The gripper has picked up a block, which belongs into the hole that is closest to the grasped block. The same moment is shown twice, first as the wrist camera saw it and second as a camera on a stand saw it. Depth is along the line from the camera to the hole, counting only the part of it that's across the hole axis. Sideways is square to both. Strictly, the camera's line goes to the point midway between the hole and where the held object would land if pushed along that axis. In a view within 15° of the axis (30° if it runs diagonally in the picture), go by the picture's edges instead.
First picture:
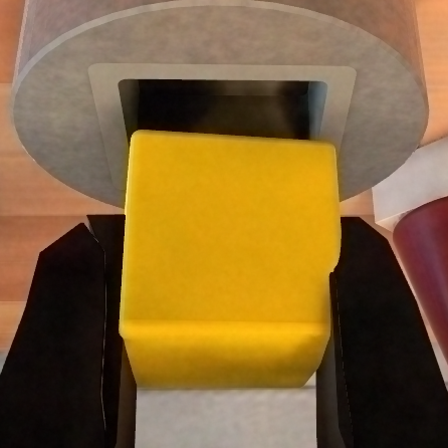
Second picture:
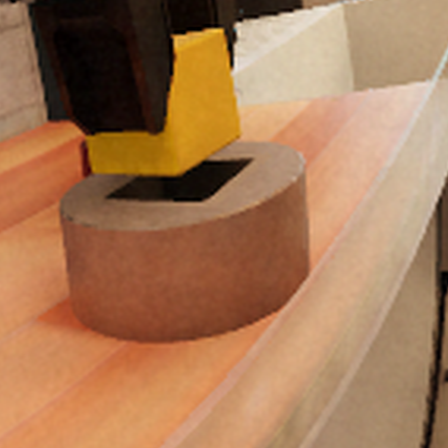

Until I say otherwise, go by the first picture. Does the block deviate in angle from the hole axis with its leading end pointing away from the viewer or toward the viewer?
Toward
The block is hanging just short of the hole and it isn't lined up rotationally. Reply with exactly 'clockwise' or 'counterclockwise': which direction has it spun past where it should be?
clockwise
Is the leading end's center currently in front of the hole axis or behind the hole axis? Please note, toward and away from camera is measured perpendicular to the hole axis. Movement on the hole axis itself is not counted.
Behind
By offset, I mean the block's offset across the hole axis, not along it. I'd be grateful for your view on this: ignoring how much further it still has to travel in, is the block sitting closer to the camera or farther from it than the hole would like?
farther
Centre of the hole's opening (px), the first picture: (223, 134)
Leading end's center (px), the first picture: (223, 178)
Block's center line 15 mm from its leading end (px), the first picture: (223, 268)
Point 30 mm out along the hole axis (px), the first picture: (222, 317)
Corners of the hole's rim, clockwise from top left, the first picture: (116, 78), (329, 81), (311, 179), (134, 179)
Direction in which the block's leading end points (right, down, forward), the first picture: [-0.05, -0.86, 0.50]
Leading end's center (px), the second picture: (168, 156)
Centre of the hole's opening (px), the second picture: (180, 179)
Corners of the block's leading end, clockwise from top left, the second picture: (89, 174), (158, 139), (244, 136), (179, 177)
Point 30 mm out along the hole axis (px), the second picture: (164, 66)
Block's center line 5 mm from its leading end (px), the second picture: (165, 138)
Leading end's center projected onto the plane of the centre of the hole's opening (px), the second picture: (171, 179)
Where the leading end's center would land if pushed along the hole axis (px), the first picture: (223, 143)
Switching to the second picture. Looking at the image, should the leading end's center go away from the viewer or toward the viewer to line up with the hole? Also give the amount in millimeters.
2 mm toward
